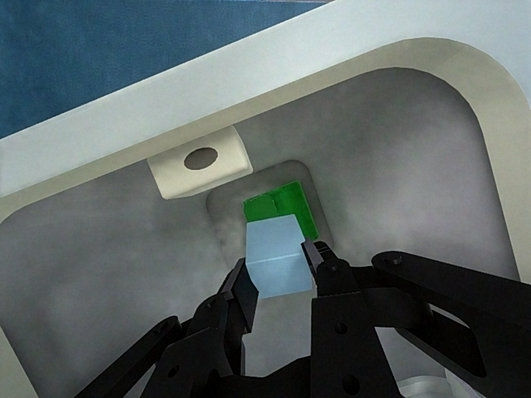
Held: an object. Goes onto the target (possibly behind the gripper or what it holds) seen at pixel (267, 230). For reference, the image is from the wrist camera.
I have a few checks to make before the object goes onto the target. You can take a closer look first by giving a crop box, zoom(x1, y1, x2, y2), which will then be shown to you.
zoom(200, 170, 340, 310)
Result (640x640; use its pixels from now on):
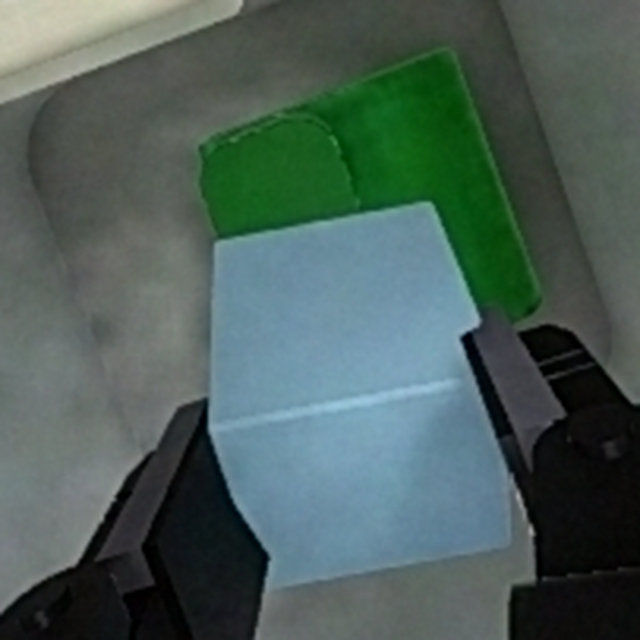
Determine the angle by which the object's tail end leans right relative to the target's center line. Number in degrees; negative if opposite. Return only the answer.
4
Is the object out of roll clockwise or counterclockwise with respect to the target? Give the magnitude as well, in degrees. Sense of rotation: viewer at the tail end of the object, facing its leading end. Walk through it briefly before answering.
Across its leading end, its midline runs from (235, 318) to (440, 280)
Matched to the target, that would run from (240, 331) to (437, 266)
So it's rolled about 10° clockwise
Final answer: clockwise, 10°
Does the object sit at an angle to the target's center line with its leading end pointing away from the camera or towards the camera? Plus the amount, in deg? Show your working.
If it were straight, the object would be seen about 18° from end-on
It's seen about 42° from end-on
Its tail end leans 42 - 18 = 24° away from the camera, so its leading end points towards the camera
Final answer: towards, 24°
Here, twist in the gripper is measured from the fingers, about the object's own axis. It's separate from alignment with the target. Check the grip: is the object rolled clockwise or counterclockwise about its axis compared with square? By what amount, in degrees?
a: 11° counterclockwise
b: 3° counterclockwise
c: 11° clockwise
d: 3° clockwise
c
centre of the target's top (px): (310, 275)
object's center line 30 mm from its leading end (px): (364, 447)
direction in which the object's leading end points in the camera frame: [-0.08, -0.49, 0.87]
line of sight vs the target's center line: 16°
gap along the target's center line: 17.1 mm
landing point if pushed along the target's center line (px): (334, 273)
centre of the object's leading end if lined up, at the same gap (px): (310, 302)
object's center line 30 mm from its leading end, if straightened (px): (346, 369)
